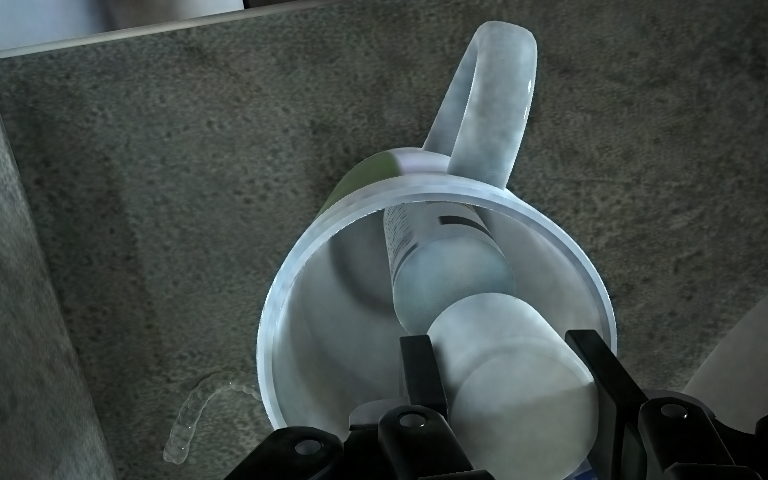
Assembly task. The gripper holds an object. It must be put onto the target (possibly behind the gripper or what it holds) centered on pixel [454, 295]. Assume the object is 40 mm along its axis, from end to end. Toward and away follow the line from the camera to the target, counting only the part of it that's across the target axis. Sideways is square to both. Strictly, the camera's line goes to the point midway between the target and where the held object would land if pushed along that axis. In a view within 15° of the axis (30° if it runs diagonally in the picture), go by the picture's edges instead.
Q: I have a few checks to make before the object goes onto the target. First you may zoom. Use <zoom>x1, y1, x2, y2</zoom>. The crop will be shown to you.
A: <zoom>310, 120, 670, 480</zoom>
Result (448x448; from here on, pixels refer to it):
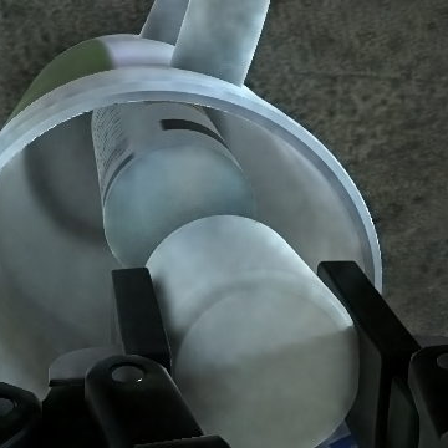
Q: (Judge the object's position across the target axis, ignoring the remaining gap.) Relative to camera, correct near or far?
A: Near
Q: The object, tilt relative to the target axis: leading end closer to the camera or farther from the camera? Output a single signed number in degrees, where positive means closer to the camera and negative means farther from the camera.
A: -8.1
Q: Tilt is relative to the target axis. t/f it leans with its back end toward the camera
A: true
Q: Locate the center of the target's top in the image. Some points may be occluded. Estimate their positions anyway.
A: (180, 218)
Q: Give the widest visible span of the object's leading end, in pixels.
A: 168
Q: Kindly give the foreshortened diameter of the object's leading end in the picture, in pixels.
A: 156
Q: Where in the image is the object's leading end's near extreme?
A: (192, 218)
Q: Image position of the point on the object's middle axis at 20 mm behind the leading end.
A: (239, 329)
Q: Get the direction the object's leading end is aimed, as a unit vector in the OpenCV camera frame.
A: [-0.02, -0.15, 0.99]
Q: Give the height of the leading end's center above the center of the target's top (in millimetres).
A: 19.4
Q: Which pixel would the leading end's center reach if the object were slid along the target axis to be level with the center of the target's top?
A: (206, 256)
